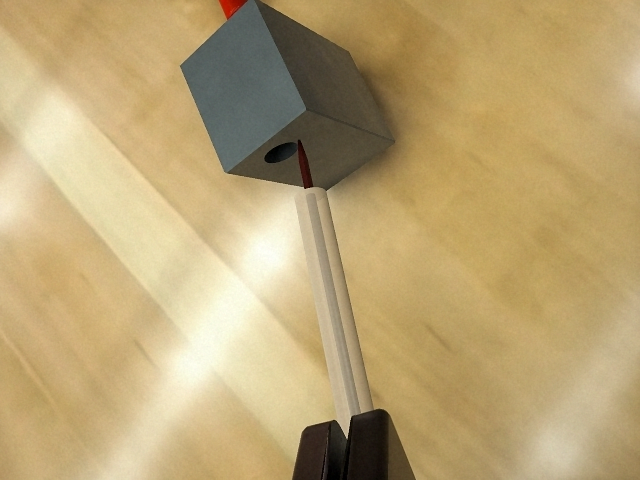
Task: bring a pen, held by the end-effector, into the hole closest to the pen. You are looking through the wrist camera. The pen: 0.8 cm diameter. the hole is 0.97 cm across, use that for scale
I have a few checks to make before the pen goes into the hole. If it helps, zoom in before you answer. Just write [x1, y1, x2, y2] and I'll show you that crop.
[210, 70, 400, 260]
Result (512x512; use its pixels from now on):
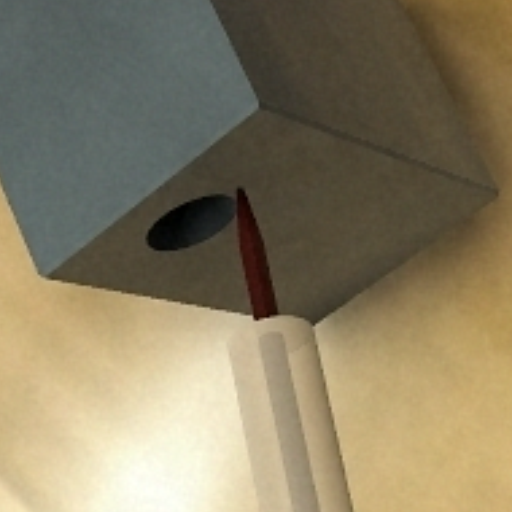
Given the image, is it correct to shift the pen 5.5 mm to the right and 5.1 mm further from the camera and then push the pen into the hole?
No. That move goes the wrong way. Swing the pen's back end 11.7° to the right and 7.3° further from the camera, pivoting on its leading end. Shift the pen 5.5 mm to the left and 5.1 mm further from the camera. Then guide it straight in.
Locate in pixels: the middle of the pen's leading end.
(240, 189)
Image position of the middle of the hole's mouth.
(192, 223)
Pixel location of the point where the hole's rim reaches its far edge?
(201, 242)
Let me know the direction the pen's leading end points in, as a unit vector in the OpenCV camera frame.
[-0.19, -0.90, 0.39]
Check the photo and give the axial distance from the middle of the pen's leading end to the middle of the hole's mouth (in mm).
1.3 mm
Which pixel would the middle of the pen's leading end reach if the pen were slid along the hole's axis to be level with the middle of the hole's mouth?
(234, 178)
